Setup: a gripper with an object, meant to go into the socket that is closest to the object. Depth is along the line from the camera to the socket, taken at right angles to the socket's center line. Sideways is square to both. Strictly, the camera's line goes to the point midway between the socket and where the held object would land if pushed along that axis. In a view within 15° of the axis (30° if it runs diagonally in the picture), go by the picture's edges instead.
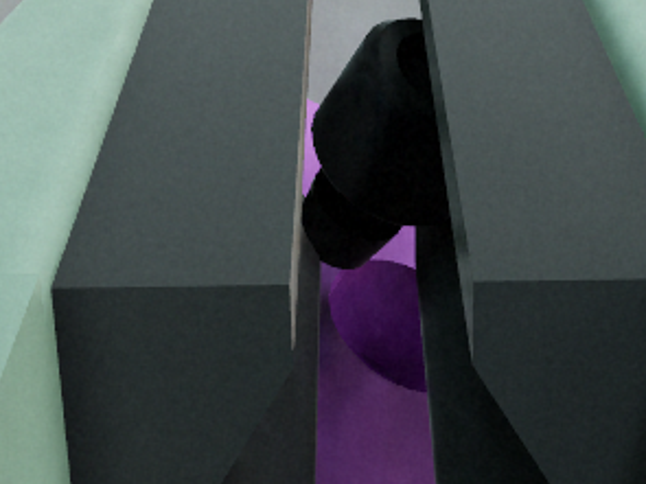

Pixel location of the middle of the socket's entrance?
(406, 324)

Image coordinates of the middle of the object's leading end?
(330, 240)

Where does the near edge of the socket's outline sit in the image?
(376, 373)

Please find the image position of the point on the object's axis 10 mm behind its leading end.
(410, 128)

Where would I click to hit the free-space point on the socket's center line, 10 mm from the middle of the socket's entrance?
(484, 218)

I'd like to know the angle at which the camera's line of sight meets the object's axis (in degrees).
51.1

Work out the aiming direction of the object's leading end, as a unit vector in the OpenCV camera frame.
[-0.49, 0.60, 0.63]

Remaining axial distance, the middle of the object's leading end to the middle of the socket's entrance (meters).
0.0034 m

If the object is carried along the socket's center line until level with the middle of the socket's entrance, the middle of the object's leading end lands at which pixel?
(306, 276)

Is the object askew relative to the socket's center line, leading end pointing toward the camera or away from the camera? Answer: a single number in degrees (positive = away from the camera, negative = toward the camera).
0.4

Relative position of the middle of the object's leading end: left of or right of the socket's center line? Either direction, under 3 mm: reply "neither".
Left
